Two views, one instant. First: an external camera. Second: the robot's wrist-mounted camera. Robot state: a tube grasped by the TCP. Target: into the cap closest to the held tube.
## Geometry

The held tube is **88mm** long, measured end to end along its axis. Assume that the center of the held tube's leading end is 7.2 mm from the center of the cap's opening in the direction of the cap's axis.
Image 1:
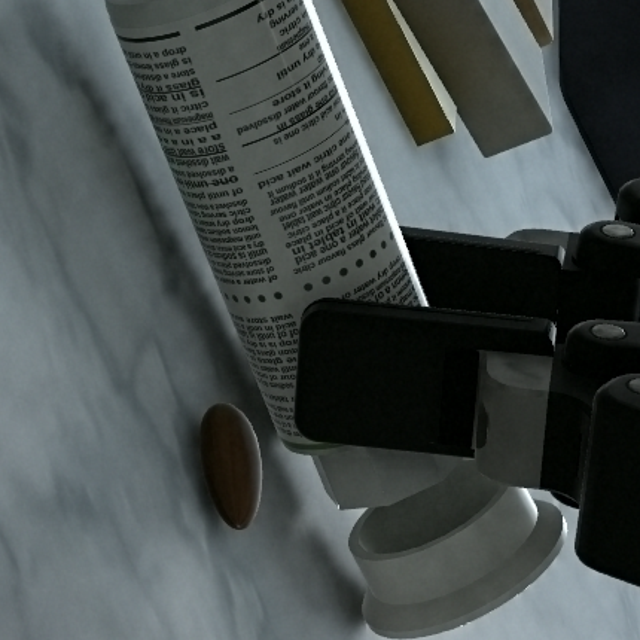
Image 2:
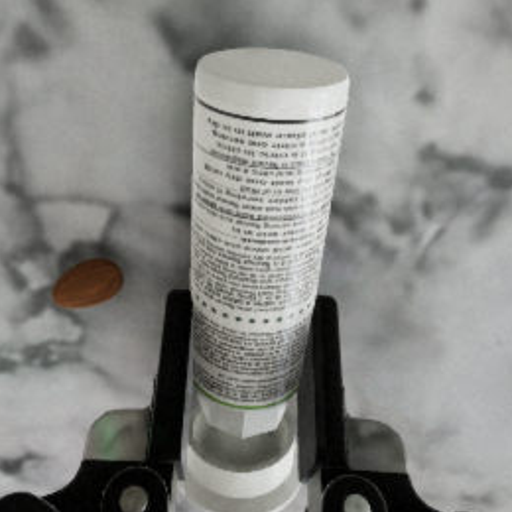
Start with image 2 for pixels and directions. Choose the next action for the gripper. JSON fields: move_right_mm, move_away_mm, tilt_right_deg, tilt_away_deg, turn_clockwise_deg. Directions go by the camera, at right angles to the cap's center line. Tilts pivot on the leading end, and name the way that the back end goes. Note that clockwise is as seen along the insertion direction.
{"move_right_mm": -0.3, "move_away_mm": -2.2, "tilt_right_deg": -2, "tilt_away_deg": 6, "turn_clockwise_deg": 0}
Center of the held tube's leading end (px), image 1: (397, 472)
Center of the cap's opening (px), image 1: (430, 506)
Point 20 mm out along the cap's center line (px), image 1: (373, 400)
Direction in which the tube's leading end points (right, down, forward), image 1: [0.34, 0.86, 0.37]
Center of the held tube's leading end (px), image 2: (242, 400)
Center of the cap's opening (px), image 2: (240, 428)
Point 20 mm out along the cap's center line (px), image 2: (242, 367)
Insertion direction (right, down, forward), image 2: [-0.03, 0.92, 0.40]
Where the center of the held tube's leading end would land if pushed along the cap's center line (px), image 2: (242, 422)
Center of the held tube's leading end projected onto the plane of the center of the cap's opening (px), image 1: (417, 509)
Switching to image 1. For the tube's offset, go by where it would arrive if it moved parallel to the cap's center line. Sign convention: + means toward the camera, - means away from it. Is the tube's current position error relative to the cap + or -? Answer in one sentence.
The error is -.
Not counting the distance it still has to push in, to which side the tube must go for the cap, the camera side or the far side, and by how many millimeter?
To the camera side, 1 mm.
